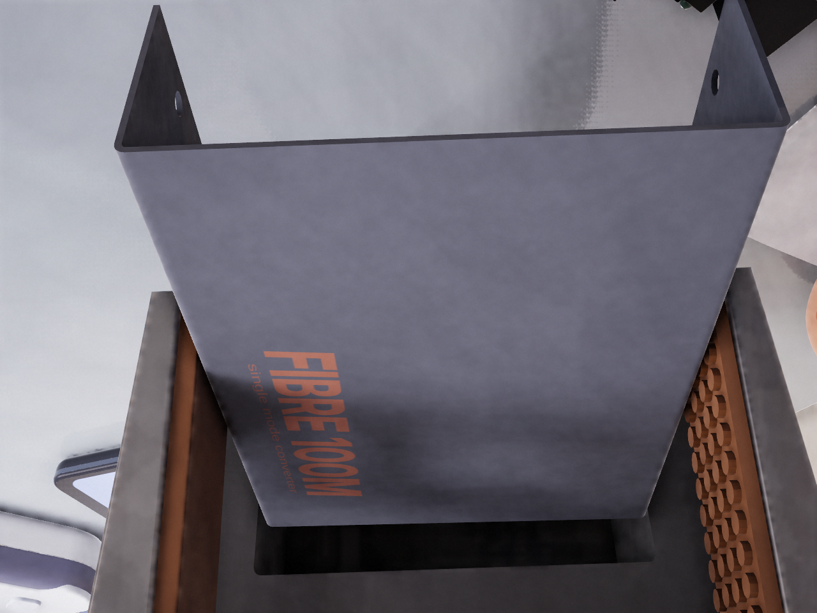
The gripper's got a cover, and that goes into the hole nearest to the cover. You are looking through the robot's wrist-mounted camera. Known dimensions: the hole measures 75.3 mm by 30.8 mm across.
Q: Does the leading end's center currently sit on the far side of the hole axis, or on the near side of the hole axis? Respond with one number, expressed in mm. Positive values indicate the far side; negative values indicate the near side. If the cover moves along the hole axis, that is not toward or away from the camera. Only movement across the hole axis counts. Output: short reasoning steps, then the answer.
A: Leading end at (452, 459), hole at (450, 491)
Gap along the axis ≈ 5.1 mm
Pushed straight in, it lands at (452, 470)
Its miss has a component of 21.1 px to the far side
Scale that way ≈ 4.66 px/mm
Offset = 21.1 / 4.66 = 4.5 mm
Final answer: 4.5

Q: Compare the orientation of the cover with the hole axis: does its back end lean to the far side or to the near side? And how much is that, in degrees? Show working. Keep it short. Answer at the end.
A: If it were straight, the cover would be seen about 27° from end-on
It's seen about 28° from end-on
Its back end leans 28 - 27 = 1° to the far side, so its leading end points to the near side
Final answer: far side, 1°

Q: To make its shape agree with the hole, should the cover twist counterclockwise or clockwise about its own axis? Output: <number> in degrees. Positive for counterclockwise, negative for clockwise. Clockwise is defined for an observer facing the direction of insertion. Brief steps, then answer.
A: Across its leading end, its midline runs from (271, 463) to (635, 454)
Matched to the hole, that would run from (271, 467) to (635, 451)
So it's rolled about 1° clockwise
Final answer: 1

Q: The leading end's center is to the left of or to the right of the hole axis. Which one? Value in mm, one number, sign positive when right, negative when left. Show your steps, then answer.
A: Leading end at (452, 459), hole at (450, 491)
Gap along the axis ≈ 5.1 mm
Pushed straight in, it lands at (452, 470)
Its miss has a component of 1.7 px right
Scale that way ≈ 5.07 px/mm
Offset = 1.7 / 5.07 = 0.3 mm
Final answer: 0.3

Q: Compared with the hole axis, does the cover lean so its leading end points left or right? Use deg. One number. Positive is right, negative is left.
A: 1

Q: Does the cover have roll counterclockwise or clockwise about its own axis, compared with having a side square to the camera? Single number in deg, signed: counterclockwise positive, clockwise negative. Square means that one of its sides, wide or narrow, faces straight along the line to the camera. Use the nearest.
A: 1

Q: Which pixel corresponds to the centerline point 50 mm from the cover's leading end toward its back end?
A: (449, 301)

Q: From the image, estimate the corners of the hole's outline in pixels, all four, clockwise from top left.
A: (264, 429), (629, 415), (657, 561), (252, 575)

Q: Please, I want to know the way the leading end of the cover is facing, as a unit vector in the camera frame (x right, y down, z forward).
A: [0.05, 0.61, 0.79]
